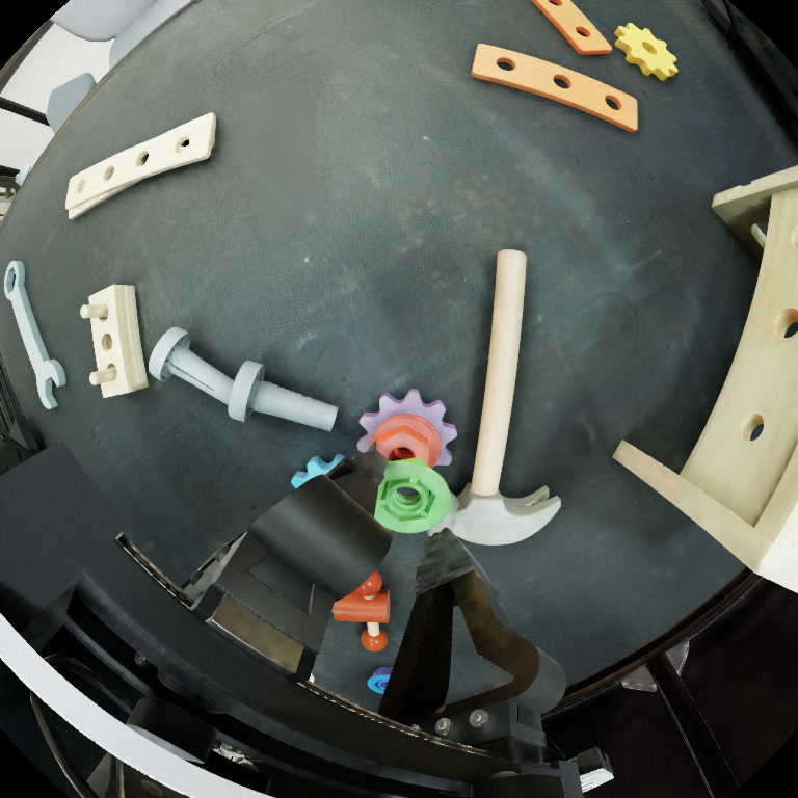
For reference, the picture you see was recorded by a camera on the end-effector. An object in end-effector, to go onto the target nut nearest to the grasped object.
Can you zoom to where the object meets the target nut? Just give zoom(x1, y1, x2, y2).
zoom(370, 410, 510, 550)
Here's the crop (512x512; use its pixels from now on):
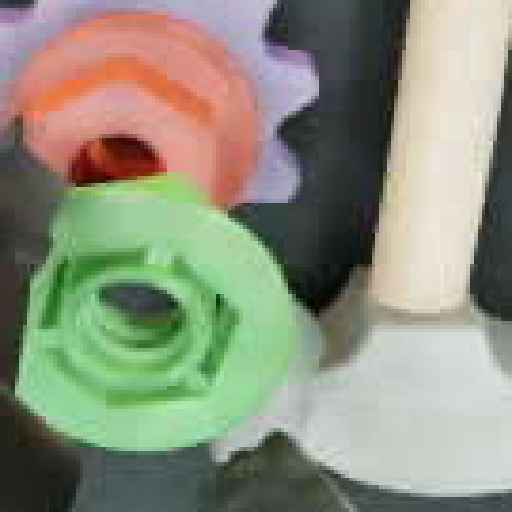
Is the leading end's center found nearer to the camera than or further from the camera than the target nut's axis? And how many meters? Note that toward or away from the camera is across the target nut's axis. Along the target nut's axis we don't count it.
0.004 m further
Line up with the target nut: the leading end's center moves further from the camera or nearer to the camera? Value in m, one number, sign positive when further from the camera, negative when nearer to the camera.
-0.004
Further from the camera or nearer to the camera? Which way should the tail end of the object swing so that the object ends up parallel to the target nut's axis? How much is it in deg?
7° nearer
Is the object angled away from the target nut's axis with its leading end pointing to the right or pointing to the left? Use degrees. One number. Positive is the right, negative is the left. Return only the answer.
+3
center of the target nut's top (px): (117, 182)
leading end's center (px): (143, 270)
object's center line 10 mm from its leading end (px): (135, 319)
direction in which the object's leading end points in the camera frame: [0.11, -0.33, 0.94]
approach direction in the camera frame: [0.06, -0.21, 0.98]
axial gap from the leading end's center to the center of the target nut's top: 0.017 m
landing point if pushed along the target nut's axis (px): (147, 212)
